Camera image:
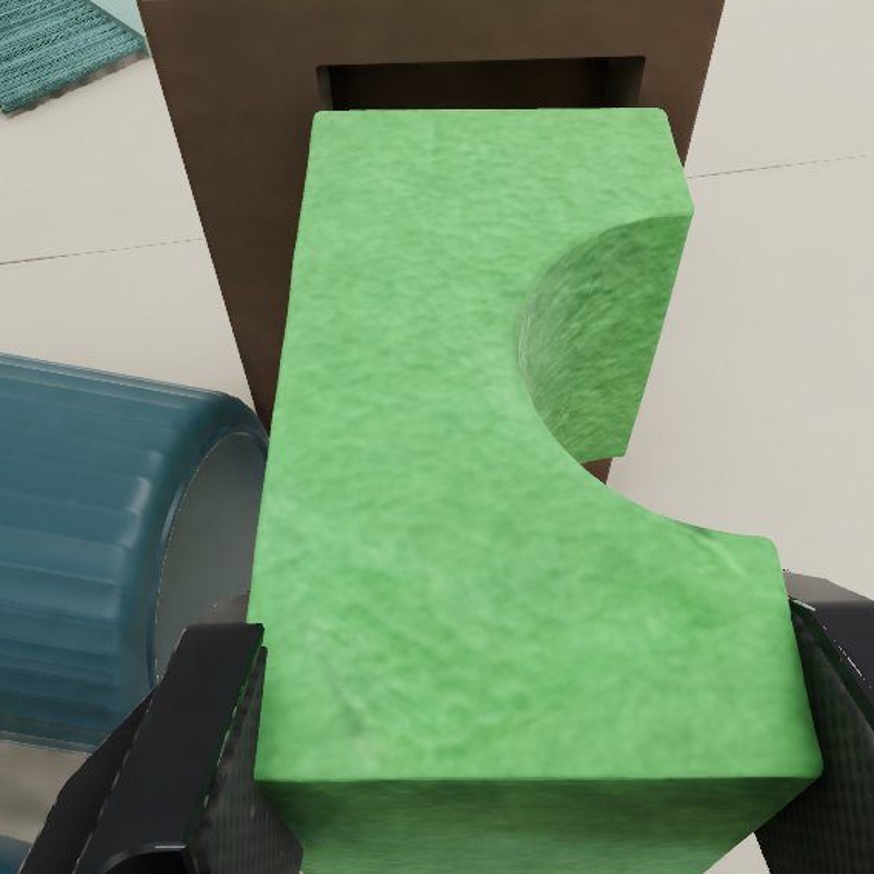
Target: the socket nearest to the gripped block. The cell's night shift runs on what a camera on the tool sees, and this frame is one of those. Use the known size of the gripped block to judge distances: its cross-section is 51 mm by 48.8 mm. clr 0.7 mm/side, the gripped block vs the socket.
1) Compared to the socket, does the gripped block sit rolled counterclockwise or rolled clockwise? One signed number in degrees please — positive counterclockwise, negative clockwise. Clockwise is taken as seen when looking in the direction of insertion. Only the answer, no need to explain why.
0.2

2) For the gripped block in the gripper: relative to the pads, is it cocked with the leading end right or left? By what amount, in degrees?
right, 0.7 degrees

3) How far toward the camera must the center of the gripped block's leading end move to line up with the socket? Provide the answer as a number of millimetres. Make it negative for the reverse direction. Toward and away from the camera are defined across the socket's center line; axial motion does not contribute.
-3.4

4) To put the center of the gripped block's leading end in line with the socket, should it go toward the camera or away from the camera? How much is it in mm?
away, 3.4 mm

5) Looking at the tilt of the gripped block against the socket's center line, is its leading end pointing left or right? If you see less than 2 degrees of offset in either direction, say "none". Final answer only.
right

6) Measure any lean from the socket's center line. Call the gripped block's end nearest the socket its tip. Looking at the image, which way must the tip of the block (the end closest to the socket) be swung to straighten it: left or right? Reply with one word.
left

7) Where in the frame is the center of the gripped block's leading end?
(485, 254)

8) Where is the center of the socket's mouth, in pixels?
(478, 206)

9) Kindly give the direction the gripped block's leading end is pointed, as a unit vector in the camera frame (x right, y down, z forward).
[-0.01, -0.86, 0.52]

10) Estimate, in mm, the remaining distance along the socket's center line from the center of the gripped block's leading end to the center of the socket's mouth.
18.3 mm

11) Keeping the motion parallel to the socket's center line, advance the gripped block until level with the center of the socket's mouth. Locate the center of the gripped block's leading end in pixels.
(476, 189)
